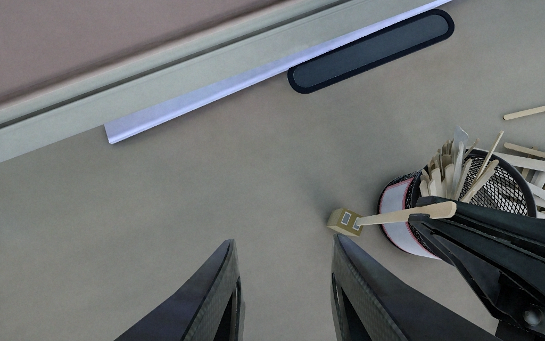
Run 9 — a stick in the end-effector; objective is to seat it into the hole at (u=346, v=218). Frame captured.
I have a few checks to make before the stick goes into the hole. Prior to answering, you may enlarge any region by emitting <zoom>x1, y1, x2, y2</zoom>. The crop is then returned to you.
<zoom>310, 170, 410, 270</zoom>
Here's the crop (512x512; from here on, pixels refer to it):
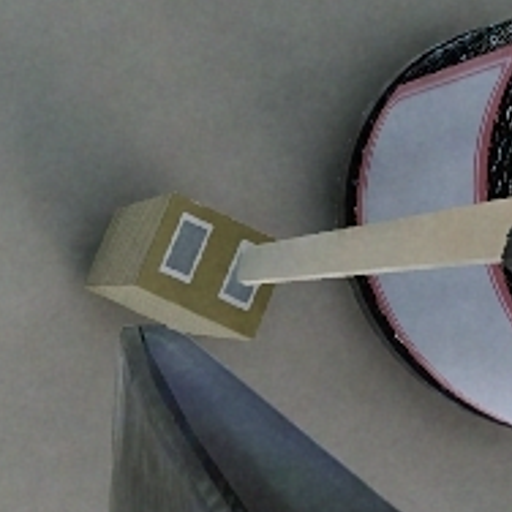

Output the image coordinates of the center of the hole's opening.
[186, 247]

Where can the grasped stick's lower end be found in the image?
[243, 266]

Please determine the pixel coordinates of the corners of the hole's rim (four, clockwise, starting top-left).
[184, 218], [208, 229], [188, 276], [164, 265]

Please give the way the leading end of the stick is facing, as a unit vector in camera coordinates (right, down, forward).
[0.04, 0.20, 0.98]

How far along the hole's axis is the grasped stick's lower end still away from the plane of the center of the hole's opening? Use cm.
Unclear when looking along the axis: roughly 0 to 2.8 cm. A side view would settle it.

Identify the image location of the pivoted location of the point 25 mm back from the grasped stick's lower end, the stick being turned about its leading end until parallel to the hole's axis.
[289, 263]

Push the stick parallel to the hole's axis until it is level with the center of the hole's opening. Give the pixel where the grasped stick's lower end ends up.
[216, 268]

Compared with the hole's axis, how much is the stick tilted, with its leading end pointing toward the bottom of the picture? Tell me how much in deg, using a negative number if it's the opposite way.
1.0

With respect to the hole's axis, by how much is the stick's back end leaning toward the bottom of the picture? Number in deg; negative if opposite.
-1.0

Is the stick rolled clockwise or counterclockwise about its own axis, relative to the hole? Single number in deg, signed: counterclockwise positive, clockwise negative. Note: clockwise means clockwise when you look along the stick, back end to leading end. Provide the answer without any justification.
8.1

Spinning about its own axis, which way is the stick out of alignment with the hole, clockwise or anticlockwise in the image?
It's out anticlockwise.

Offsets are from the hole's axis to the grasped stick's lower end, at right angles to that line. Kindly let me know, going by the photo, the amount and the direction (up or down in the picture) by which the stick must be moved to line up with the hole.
Up, 3 mm

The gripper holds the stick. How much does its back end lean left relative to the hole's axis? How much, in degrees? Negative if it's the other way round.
1.1
